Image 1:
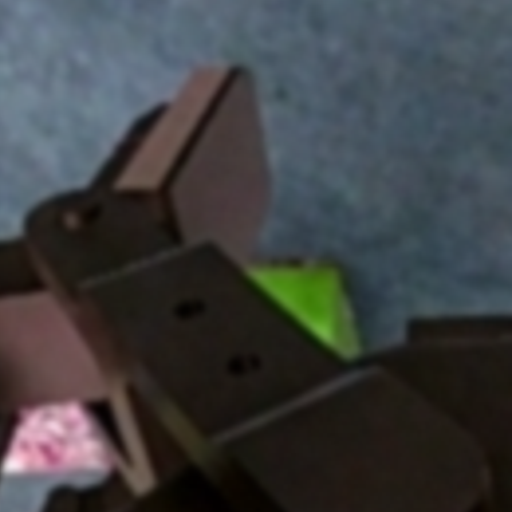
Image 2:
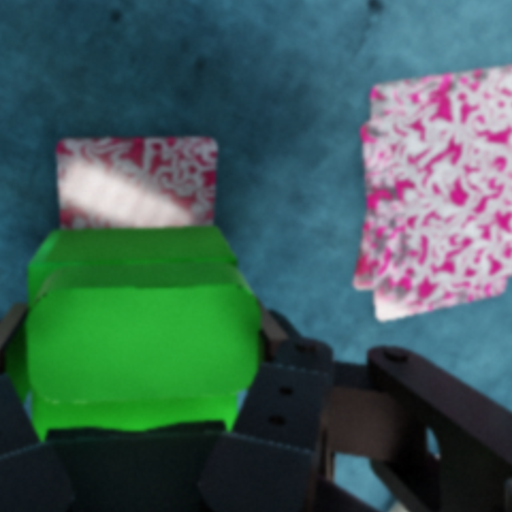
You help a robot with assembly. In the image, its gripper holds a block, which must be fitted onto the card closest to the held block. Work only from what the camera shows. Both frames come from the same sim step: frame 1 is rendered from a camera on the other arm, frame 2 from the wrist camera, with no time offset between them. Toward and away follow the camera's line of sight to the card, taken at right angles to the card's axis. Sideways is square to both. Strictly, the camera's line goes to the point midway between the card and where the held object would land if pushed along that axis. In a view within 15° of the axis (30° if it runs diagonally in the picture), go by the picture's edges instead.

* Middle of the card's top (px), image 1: (282,359)
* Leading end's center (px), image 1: (268,331)
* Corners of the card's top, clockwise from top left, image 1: (180,260), (341,259), (378,446), (231,444)
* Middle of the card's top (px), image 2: (138,247)
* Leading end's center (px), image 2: (136,310)
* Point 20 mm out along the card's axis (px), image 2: (139,278)
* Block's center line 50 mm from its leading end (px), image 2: (134,396)
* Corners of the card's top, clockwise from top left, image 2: (55,137), (218,136), (208,340), (66,346)
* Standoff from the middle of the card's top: 10 mm
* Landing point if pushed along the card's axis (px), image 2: (136,293)
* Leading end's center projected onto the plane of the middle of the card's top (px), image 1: (273,314)
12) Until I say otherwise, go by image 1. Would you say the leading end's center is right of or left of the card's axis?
Left
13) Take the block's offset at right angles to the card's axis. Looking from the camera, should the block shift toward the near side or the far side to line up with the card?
Far side
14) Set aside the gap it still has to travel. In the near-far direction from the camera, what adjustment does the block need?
Move it farther from the camera.
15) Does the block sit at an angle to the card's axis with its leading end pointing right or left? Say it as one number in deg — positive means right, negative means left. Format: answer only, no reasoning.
-6.1
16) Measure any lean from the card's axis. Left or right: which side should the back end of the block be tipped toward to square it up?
Left
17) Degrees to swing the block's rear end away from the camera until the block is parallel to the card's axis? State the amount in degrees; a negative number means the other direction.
-11.3
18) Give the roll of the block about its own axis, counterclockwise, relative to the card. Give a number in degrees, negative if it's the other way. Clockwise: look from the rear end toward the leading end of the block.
0.5
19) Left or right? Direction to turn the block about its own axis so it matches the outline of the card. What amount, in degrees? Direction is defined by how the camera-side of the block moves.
Right, 0.5 deg
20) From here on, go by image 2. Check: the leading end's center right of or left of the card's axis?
Left
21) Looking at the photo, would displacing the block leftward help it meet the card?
No
